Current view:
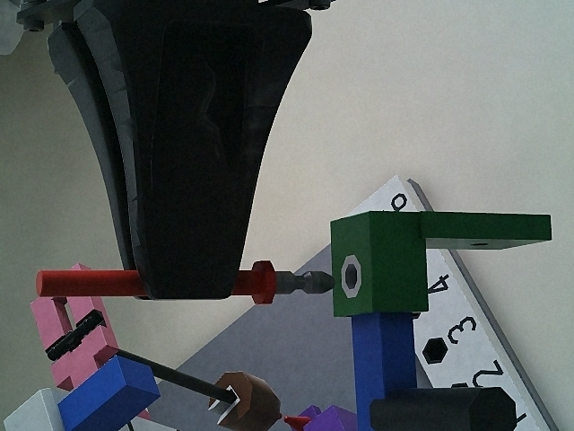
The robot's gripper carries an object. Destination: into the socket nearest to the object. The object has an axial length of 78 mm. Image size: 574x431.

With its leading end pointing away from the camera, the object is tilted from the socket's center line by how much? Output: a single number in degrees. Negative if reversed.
-0.8
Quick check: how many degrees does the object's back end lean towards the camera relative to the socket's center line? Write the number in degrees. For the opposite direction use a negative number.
-0.8
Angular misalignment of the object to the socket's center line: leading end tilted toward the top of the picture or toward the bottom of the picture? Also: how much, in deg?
Up, 0.5 deg
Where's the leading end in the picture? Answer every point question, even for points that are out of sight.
[333, 282]
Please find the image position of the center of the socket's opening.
[351, 276]
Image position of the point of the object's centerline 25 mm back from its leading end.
[244, 282]
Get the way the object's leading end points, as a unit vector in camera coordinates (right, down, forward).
[0.91, 0.02, 0.41]
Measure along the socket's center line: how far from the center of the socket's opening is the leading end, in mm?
5.2 mm
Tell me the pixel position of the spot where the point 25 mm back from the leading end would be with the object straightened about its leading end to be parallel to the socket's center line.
[245, 281]
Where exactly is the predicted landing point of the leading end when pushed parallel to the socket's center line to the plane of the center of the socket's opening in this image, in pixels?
[351, 282]
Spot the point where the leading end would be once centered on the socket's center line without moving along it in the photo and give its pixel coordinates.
[333, 276]
